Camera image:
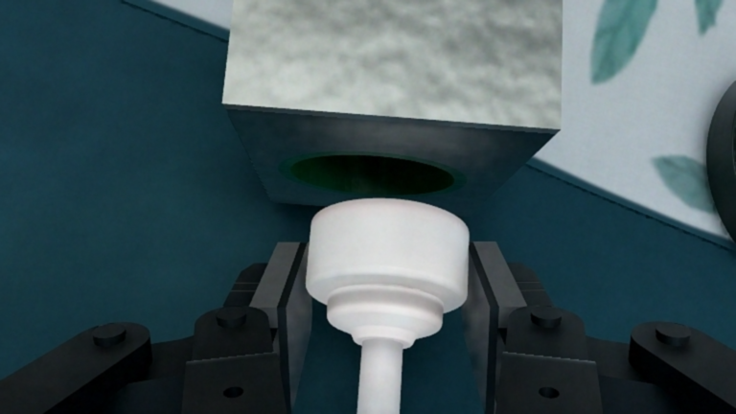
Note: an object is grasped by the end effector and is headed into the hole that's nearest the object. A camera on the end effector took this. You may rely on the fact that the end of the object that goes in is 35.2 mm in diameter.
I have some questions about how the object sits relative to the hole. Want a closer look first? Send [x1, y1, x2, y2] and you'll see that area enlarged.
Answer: [170, 54, 530, 414]
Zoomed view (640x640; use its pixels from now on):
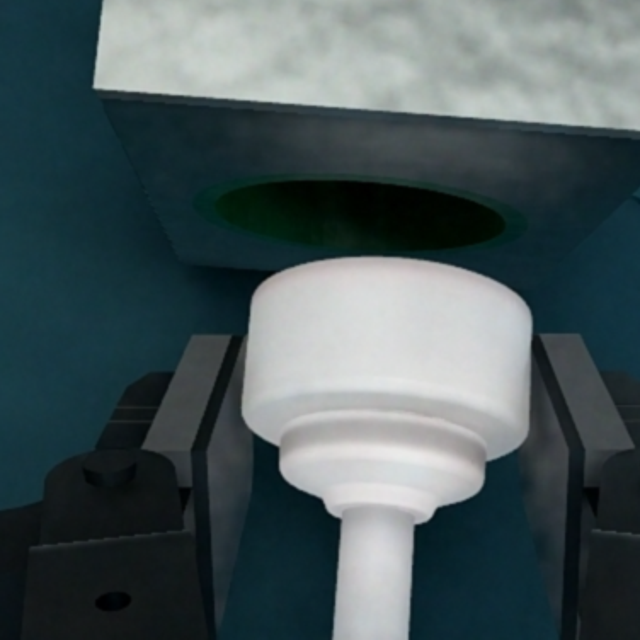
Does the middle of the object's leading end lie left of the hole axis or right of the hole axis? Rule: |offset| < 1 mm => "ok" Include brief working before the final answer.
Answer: Leading end at (390,313), hole at (359,219)
Gap along the axis ≈ 11.9 mm
Pushed straight in, it lands at (396,221)
Its miss has a component of 36.9 px right
Scale that way ≈ 7.82 px/mm
Offset = 36.9 / 7.82 = 4.7 mm
=> Right
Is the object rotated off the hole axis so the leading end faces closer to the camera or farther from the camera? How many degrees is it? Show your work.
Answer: If it were straight, the object would be seen about 81° from end-on
It's seen about 68° from end-on
Its rear end leans 81 - 68 = 13° closer to the camera, so its leading end points farther from the camera
=> Farther, 13°
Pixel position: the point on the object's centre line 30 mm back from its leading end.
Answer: (376,552)
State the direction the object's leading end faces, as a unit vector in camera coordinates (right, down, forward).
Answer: [0.07, -0.91, 0.40]
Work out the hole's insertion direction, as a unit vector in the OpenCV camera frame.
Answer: [0.07, -0.98, 0.19]
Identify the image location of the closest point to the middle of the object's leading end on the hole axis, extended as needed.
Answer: (353,310)
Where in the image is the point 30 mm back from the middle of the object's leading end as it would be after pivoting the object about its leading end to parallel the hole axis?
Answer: (375,556)
